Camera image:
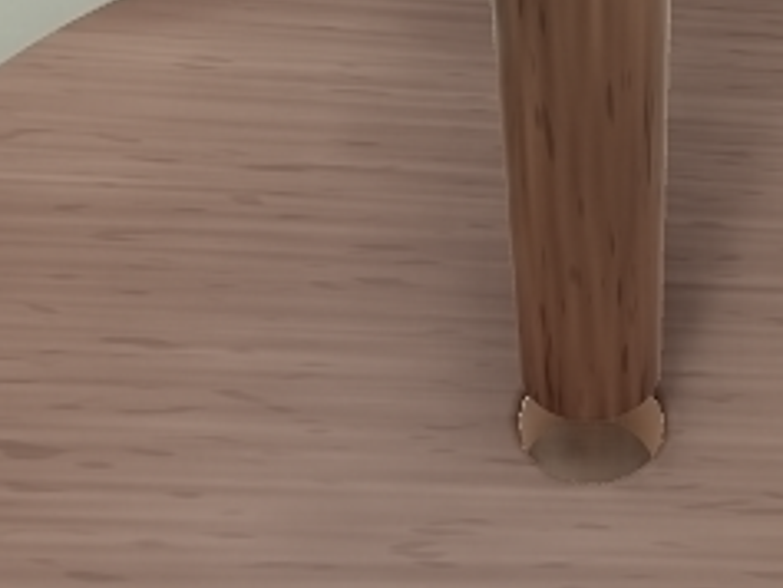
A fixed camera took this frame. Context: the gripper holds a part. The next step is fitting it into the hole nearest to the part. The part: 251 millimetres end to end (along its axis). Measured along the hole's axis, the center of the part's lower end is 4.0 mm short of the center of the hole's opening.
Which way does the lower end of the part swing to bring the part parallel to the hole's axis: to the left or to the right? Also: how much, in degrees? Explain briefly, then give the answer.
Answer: Lower end at (590, 374)
30 mm back along its center line: (582, 75)
If it were straight, that would be at (602, 125)
The difference has a component of 22.8 px to the left
At about 14.5 px/mm, that's 22.8 / 14.5 = 1.6 mm
Its top leans asin(1.6 / 30) = 3° that way, so its lower end points to the right
Final answer: 3° left

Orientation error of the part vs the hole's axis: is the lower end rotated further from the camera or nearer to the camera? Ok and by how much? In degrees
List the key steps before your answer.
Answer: Lower end at (590, 374)
30 mm back along its center line: (582, 75)
If it were straight, that would be at (602, 125)
The difference has a component of 54.2 px further from the camera
At about 10.19 px/mm, that's 54.2 / 10.19 = 5.3 mm
Its top leans asin(5.3 / 30) = 10° that way, so its lower end points nearer to the camera
Final answer: 10° nearer

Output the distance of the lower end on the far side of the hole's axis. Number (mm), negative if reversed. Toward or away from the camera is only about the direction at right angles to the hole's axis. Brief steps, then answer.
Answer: Lower end at (590, 374), hole at (592, 417)
Gap along the axis ≈ 4.0 mm
Pushed straight in, it lands at (589, 400)
Its miss has a component of 17.4 px further from the camera
Scale that way ≈ 9.53 px/mm
Offset = 17.4 / 9.53 = 1.8 mm
Final answer: +1.8

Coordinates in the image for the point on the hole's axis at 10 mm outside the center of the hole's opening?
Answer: (595, 351)

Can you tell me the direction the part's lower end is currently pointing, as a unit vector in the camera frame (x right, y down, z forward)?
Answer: [-0.05, 0.71, 0.70]
